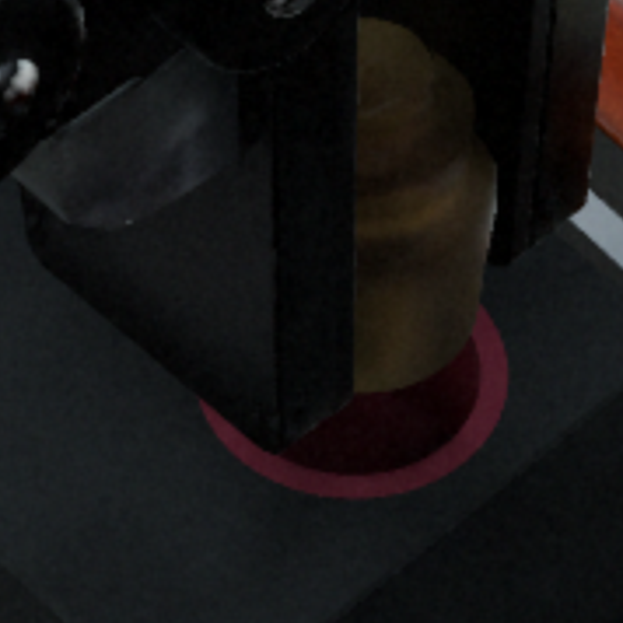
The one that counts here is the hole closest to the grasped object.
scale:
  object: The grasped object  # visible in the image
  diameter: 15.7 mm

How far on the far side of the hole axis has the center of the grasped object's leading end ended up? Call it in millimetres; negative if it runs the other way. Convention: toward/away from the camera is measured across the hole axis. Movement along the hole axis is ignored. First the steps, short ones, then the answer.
Leading end at (364,304), hole at (353,370)
Gap along the axis ≈ 11.6 mm
Pushed straight in, it lands at (359,409)
Its miss has a component of 39.2 px toward the camera
Scale that way ≈ 12.09 px/mm
Offset = 39.2 / 12.09 = 3.2 mm
Answer: -3.2
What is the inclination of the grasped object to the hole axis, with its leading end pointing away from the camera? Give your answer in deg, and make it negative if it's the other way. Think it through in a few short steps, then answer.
If it were straight, the grasped object would be seen about 37° from end-on
It's seen about 36° from end-on
Its top leans 37 - 36 = 1° toward the camera, so its leading end points away from the camera
Answer: 1
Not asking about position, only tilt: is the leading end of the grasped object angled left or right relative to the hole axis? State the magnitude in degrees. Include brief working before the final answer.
Leading end at (364,304)
20 mm back along its center line: (366,103)
If it were straight, that would be at (373,96)
The difference has a component of 6.1 px left
At about 17.39 px/mm, that's 6.1 / 17.39 = 0.4 mm
Its top leans asin(0.4 / 20) = 1° that way, so its leading end points right
Answer: Right, 1°
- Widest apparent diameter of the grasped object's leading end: 230 px
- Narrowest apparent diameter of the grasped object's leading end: 184 px
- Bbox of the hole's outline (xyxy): [224, 270, 481, 474]
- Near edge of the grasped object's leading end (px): (360,398)
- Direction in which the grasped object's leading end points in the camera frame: [-0.14, 0.56, 0.82]
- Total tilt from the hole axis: 2°
